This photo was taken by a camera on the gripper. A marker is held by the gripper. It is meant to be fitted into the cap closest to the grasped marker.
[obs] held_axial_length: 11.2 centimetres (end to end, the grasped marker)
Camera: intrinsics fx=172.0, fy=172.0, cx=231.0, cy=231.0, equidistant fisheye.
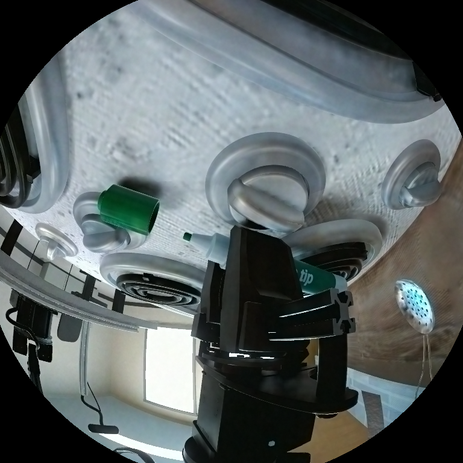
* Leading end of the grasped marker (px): (183, 235)
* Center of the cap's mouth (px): (153, 217)
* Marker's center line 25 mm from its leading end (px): (232, 253)
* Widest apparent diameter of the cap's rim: 32 px
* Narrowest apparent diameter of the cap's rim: 5 px
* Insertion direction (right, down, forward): [-0.91, -0.30, -0.29]
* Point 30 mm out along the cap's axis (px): (216, 238)
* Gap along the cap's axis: 15 mm
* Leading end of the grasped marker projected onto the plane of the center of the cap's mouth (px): (152, 225)
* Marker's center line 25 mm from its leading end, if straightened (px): (232, 250)
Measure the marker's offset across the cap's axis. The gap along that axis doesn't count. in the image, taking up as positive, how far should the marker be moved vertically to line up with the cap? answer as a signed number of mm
+3 mm
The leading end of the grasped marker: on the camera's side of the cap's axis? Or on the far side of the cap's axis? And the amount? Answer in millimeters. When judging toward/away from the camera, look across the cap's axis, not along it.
Can't tell exactly from this view: somewhere between 3 mm to the camera's side and 10 mm to the far side. I'd look again from closer, or from another side.
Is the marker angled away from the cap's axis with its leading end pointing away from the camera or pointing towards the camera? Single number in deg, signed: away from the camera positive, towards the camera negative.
2
